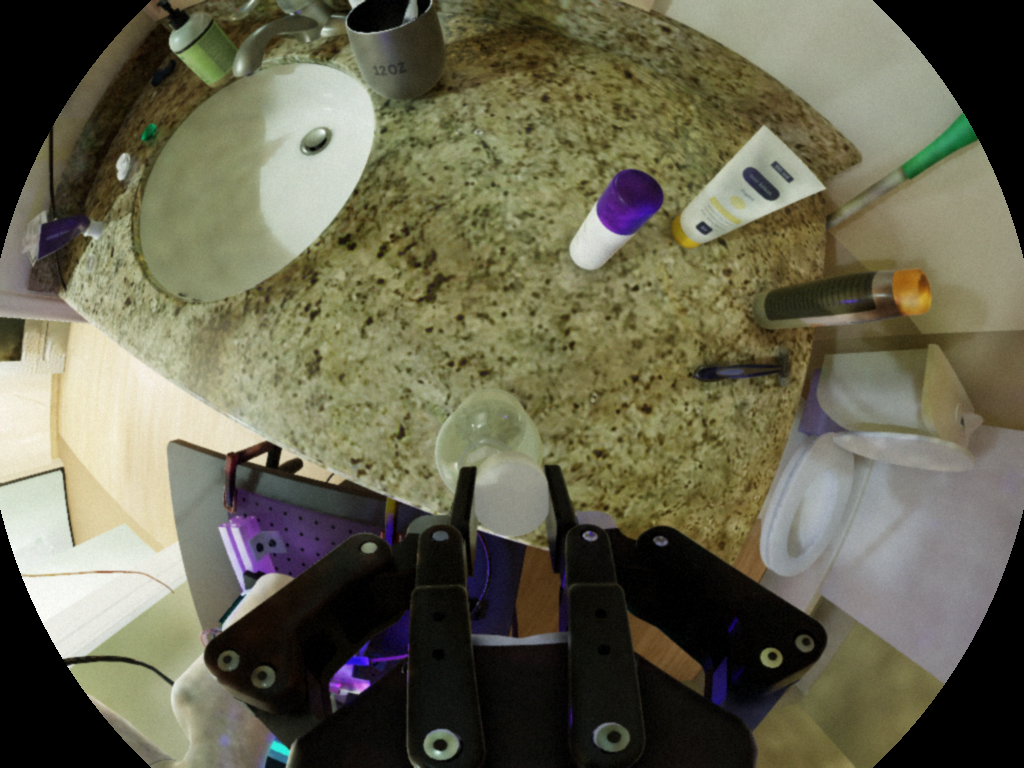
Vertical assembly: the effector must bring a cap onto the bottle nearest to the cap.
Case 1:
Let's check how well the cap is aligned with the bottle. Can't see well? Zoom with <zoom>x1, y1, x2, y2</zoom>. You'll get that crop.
<zoom>380, 420, 570, 610</zoom>
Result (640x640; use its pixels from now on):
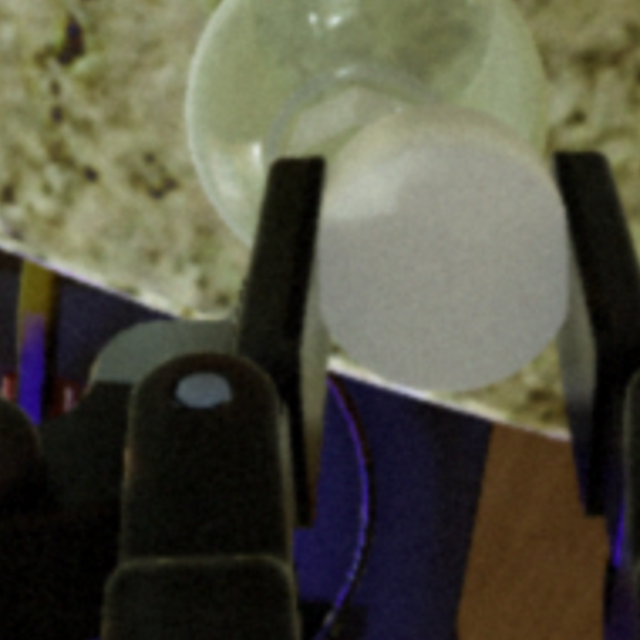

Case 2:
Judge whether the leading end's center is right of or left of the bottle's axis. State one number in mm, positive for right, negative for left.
9.3

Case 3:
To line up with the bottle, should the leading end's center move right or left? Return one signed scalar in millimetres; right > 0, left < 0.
-9.3

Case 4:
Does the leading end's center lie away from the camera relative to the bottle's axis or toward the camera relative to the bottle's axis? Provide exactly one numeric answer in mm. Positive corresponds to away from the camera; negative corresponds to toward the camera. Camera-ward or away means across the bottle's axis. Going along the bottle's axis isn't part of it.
-2.2

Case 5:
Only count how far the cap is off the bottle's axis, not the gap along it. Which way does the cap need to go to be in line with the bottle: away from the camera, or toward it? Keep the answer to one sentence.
It needs to go away from the camera.

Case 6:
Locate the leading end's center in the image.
[438, 222]

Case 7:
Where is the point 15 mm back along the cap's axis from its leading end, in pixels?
[444, 264]

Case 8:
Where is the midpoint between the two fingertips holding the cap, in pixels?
[440, 229]

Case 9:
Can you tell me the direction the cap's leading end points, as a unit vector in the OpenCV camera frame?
[-0.05, -0.02, 1.00]

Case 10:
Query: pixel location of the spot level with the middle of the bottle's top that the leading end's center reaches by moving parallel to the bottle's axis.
[433, 183]

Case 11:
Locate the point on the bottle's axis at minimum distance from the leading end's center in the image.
[357, 240]
